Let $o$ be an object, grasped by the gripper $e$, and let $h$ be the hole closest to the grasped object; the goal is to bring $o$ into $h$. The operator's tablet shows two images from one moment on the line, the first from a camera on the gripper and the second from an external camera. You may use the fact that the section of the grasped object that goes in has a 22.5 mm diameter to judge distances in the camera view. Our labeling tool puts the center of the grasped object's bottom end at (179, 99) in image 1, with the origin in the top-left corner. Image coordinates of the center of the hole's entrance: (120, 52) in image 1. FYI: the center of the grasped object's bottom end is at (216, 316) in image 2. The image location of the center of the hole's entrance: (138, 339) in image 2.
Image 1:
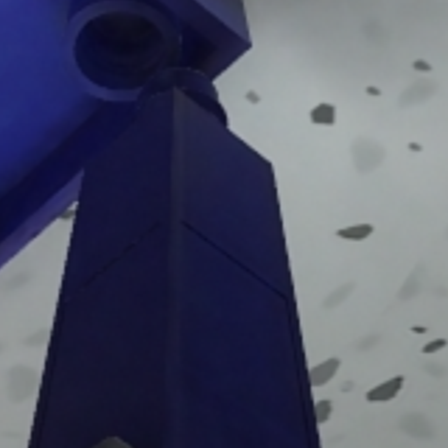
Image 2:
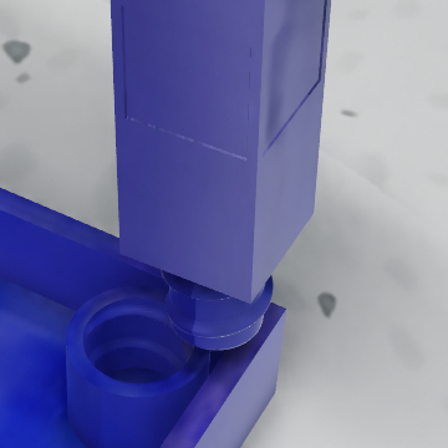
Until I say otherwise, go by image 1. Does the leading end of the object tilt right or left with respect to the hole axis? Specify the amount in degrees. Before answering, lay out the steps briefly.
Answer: Leading end at (179, 99)
50 mm back along its center line: (176, 250)
If it were straight, that would be at (183, 259)
The difference has a component of 7.7 px left
At about 5.22 px/mm, that's 7.7 / 5.22 = 1.5 mm
Its tail end leans asin(1.5 / 50) = 2° that way, so its leading end points right
=> 2 degrees right
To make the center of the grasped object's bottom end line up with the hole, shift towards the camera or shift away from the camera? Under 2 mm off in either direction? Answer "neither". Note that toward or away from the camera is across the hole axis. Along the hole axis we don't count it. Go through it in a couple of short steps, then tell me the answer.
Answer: Image 1: leading end at (179, 99), hole at (120, 52)
Image 2: leading end at (216, 316), hole at (138, 339)
Let g be the gap along the axis, d the offset away from image 1's camera, and s the offset to the right in image 1
s ≈ 15.8 mm
In image 1 it looks 10.6 mm out along the axis: 0.55 g + 0.83 d - 0.06 s = 10.6
In image 2 it looks 5.5 mm out along the axis: 0.64 g - 0.75 d + 0.16 s = 5.5
Solving: g = 11.8 mm, d = 6.1 mm
=> Towards
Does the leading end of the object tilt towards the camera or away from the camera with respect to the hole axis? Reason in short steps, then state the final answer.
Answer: If it were straight, the object would be seen about 37° from end-on
It's seen about 34° from end-on
Its tail end leans 37 - 34 = 3° towards the camera, so its leading end points away from the camera
=> Away
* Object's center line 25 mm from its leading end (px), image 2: (218, 234)
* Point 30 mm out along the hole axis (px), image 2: (141, 248)
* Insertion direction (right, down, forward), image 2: [-0.05, 0.68, 0.73]
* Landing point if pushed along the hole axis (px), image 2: (213, 351)
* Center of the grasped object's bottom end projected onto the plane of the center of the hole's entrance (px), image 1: (178, 73)
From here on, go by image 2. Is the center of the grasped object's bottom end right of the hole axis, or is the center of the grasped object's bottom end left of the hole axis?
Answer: Right
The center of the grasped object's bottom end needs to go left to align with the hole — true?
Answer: Yes
